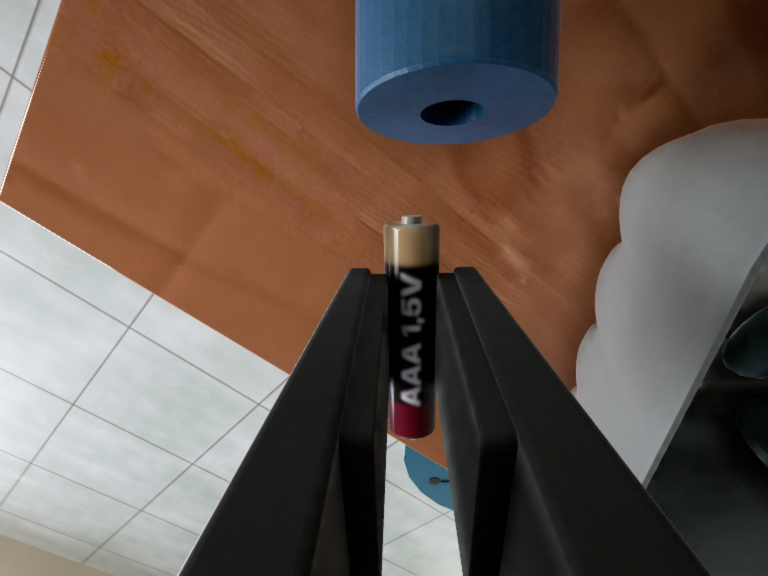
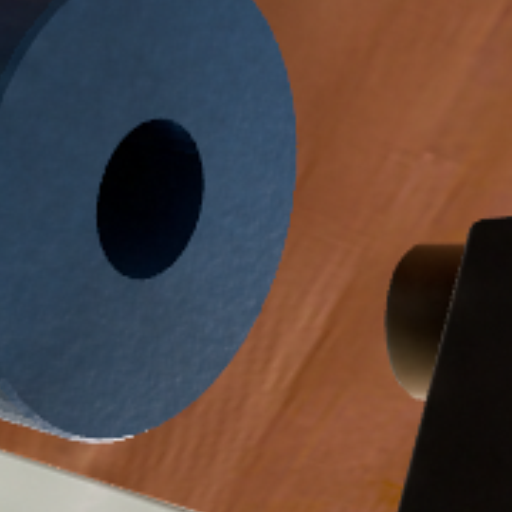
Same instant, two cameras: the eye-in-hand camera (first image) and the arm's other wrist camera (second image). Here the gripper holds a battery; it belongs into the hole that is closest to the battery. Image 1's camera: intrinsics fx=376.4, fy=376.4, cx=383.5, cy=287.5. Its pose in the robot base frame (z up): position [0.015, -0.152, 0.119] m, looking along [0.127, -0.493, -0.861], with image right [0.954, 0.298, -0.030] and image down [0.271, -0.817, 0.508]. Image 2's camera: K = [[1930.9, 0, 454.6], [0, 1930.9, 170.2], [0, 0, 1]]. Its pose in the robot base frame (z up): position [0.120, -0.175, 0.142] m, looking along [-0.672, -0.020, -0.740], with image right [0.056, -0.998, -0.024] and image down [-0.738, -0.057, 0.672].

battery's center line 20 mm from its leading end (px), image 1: [411, 318]
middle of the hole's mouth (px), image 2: [152, 199]
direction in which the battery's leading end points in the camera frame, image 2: [-0.93, 0.02, 0.37]
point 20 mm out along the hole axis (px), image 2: [391, 249]
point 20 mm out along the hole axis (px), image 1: [450, 226]
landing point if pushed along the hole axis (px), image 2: [184, 271]
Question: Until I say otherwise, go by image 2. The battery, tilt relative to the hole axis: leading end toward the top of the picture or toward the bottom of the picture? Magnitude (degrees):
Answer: 11 degrees down
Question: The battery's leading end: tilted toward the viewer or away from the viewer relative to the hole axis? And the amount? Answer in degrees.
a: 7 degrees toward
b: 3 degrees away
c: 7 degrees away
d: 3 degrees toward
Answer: a
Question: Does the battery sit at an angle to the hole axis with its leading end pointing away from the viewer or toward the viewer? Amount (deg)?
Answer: 7 degrees toward
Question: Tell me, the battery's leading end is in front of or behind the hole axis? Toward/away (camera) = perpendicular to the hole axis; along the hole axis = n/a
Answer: behind
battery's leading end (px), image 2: [395, 320]
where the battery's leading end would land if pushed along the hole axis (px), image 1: [412, 113]
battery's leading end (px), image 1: [411, 215]
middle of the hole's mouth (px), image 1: [452, 114]
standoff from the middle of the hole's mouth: 18.2 mm
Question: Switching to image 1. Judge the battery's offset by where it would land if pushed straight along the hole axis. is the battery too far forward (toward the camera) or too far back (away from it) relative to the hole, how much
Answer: too far forward, 0.9 mm
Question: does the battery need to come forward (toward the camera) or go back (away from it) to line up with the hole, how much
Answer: back, 0.9 mm
